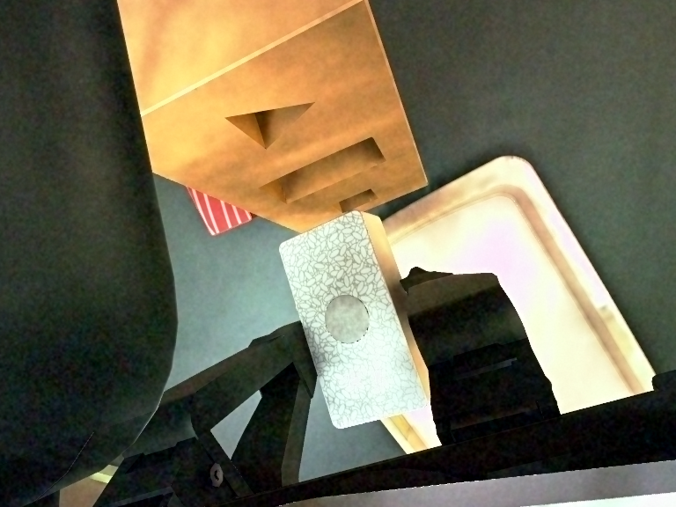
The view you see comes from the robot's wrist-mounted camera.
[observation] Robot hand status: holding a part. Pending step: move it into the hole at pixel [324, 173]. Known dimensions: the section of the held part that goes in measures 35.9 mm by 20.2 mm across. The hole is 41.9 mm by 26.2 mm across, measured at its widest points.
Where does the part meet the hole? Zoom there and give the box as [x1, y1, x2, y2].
[170, 117, 560, 507]
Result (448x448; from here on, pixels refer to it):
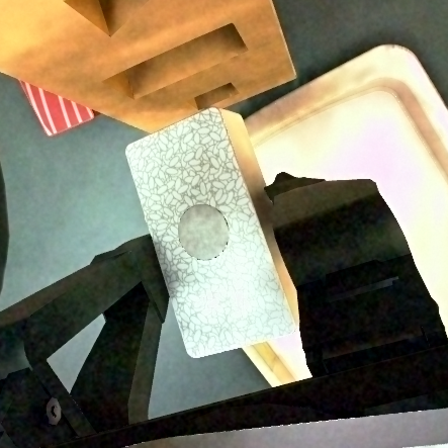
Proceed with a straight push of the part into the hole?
No. Roll the part 10 degrees clockwise, as seen from its tail end. Move the part 5.3 mm right and 15.7 mm closer to the camera. Then guide it straight in.
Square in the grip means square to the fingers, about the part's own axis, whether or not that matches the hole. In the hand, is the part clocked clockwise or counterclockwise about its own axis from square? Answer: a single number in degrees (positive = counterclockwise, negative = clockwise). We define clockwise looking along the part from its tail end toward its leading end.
9
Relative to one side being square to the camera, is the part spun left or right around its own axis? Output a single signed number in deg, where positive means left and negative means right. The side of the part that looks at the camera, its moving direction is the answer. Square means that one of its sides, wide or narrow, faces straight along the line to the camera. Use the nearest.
23
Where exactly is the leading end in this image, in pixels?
(181, 127)
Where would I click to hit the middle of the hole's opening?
(177, 65)
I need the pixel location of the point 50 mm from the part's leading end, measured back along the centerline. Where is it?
(231, 274)
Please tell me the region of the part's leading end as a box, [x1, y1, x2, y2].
[123, 103, 238, 148]
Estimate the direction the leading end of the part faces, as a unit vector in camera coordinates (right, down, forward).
[-0.31, -0.93, 0.18]
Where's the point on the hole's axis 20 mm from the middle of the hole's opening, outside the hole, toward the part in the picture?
(198, 124)
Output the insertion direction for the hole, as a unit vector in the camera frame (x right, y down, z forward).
[-0.32, -0.93, 0.19]
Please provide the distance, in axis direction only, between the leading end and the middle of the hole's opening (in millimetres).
15.1 mm
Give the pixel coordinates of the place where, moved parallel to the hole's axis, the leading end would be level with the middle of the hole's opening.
(167, 86)
